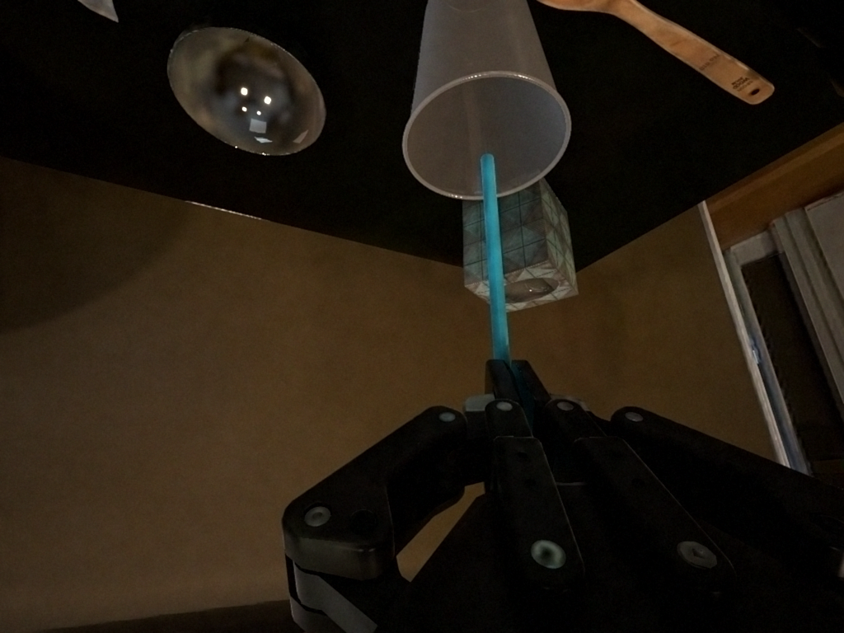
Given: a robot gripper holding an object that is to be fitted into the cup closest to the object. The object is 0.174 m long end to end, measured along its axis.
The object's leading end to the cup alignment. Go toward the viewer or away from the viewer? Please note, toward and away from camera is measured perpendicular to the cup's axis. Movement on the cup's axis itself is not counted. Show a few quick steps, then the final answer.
Leading end at (487, 157), cup at (484, 148)
Gap along the axis ≈ 21.4 mm
Pushed straight in, it lands at (484, 127)
Its miss has a component of 21.0 px toward the viewer
Scale that way ≈ 1.32 px/mm
Offset = 21.0 / 1.32 = 15.9 mm
Final answer: Away
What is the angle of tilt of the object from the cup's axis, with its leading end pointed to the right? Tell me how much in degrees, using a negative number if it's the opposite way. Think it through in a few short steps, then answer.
Leading end at (487, 157)
50 mm back along its center line: (492, 236)
If it were straight, that would be at (493, 236)
The difference has a component of 0.5 px to the left
At about 2.06 px/mm, that's 0.5 / 2.06 = 0.2 mm
Its back end leans asin(0.2 / 50) = 0° that way
Final answer: 0
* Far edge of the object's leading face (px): (487, 161)
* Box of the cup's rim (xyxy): [406, 77, 566, 198]
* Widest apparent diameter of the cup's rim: 162 px
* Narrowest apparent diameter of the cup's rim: 117 px
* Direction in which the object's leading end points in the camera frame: [0.00, -0.93, 0.38]
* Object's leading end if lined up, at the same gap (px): (486, 177)
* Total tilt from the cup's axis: 1°
